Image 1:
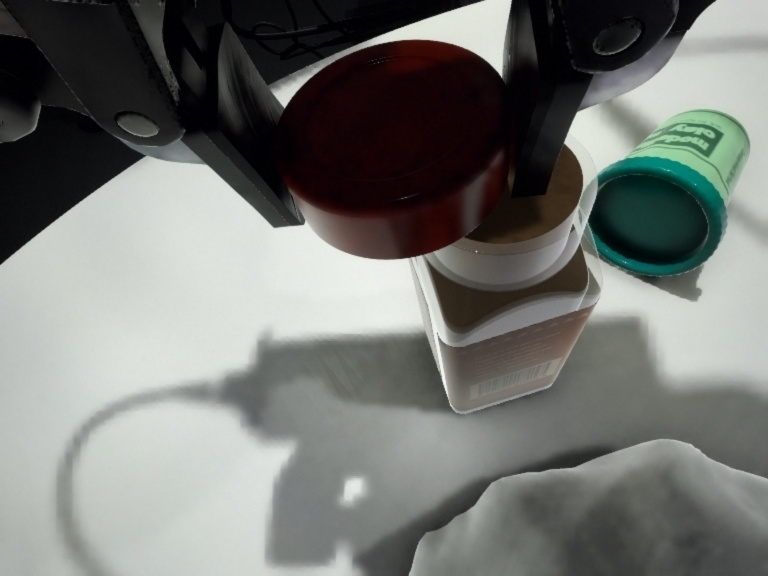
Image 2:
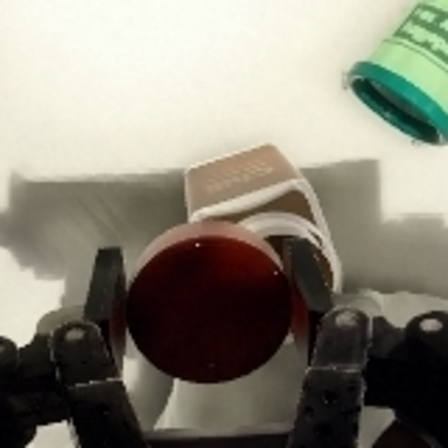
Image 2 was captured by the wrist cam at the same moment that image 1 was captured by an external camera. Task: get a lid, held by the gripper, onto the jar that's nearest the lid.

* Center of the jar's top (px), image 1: [500, 178]
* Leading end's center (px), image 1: [399, 171]
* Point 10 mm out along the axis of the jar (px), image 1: [502, 142]
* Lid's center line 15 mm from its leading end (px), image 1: [386, 113]
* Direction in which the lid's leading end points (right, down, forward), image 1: [0.19, 0.46, 0.87]
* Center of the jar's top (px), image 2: [278, 287]
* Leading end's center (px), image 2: [208, 293]
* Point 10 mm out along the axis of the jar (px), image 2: [284, 300]
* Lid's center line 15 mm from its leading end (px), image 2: [210, 315]
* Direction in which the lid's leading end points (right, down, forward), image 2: [-0.02, -0.10, 1.00]
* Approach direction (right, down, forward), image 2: [-0.03, -0.08, 1.00]
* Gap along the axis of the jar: 0.43 cm
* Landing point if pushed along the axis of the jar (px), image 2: [207, 287]
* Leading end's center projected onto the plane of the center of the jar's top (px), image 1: [402, 185]
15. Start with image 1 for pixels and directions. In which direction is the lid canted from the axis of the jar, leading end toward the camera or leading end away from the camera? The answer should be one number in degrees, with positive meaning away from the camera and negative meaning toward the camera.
1.1
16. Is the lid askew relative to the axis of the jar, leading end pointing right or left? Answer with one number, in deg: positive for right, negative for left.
0.9
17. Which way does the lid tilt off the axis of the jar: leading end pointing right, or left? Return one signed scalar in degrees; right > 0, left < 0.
0.9
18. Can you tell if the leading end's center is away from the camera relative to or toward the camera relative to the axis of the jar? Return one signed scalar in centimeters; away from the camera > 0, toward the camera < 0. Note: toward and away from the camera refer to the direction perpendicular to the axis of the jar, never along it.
0.11
